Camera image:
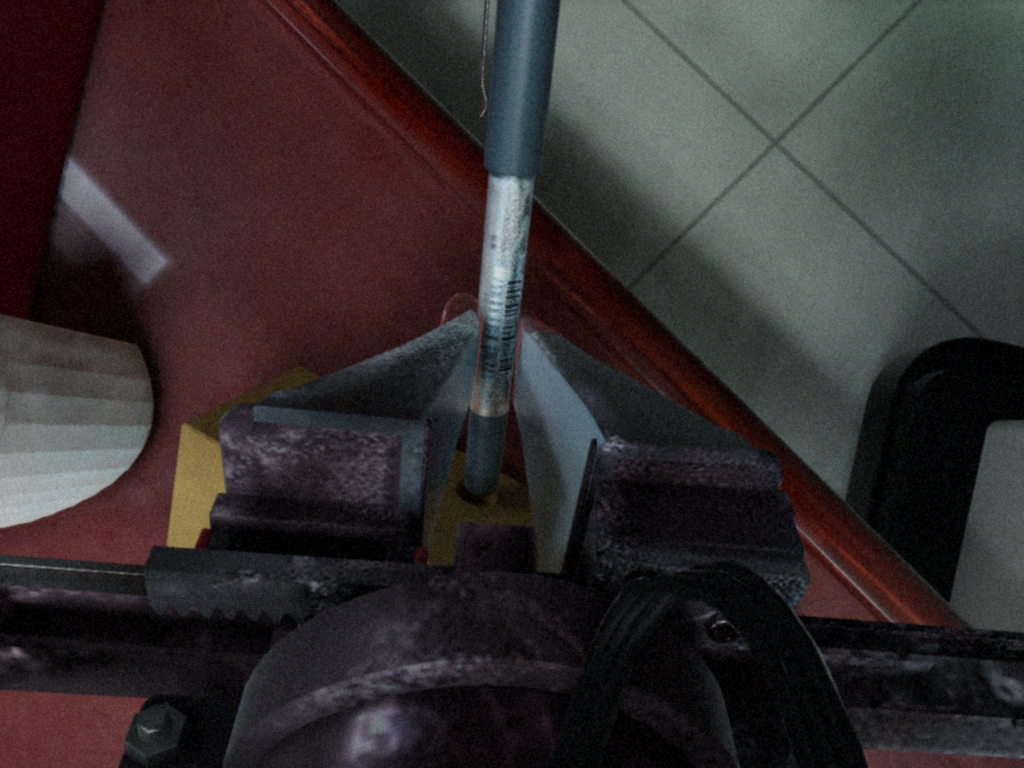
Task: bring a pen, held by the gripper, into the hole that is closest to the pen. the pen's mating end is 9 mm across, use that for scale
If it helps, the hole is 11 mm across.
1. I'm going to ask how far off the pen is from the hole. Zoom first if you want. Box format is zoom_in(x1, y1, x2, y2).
zoom_in(410, 400, 620, 610)
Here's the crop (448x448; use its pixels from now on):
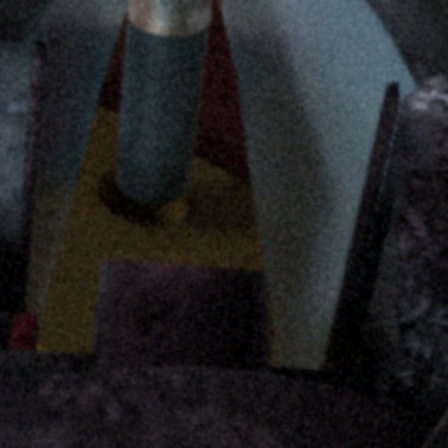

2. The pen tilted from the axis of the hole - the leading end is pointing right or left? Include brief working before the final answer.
Leading end at (152, 186)
20 mm back along its center line: (167, 34)
If it were straight, that would be at (200, 43)
The difference has a component of 33.8 px left
At about 9.12 px/mm, that's 33.8 / 9.12 = 3.7 mm
Its back end leans asin(3.7 / 20) = 11° that way, so its leading end points right
Final answer: right

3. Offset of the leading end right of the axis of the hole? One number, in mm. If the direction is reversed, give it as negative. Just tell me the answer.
0.8

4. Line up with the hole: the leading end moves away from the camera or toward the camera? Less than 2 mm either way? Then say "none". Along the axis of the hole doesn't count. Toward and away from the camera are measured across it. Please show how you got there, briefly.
Leading end at (152, 186), hole at (141, 196)
Gap along the axis ≈ 4.5 mm
Pushed straight in, it lands at (142, 217)
Its miss has a component of 19.6 px toward the camera
Scale that way ≈ 5.02 px/mm
Offset = 19.6 / 5.02 = 3.9 mm
Final answer: away

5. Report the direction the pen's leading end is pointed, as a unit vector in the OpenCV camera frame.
[-0.10, 0.89, 0.45]

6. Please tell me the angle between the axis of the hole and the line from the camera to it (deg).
55

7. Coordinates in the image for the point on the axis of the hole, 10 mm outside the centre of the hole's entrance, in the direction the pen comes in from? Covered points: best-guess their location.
(164, 128)
